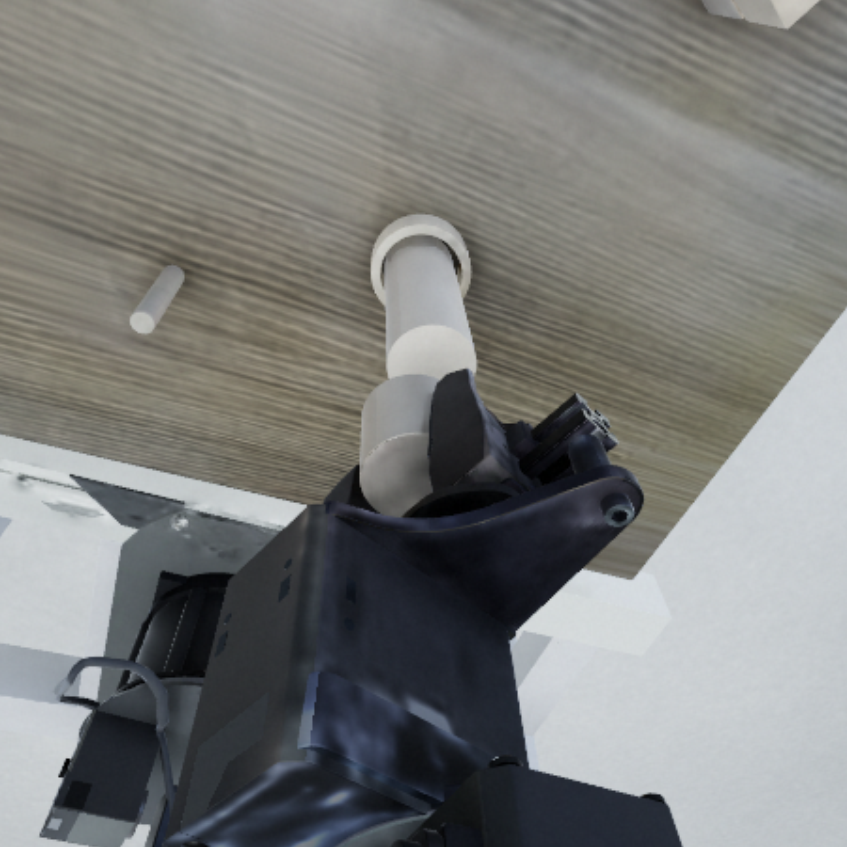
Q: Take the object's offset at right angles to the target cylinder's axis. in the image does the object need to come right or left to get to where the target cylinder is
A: right
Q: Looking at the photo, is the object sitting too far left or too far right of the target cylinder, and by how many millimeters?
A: Too far left, 6.8 mm
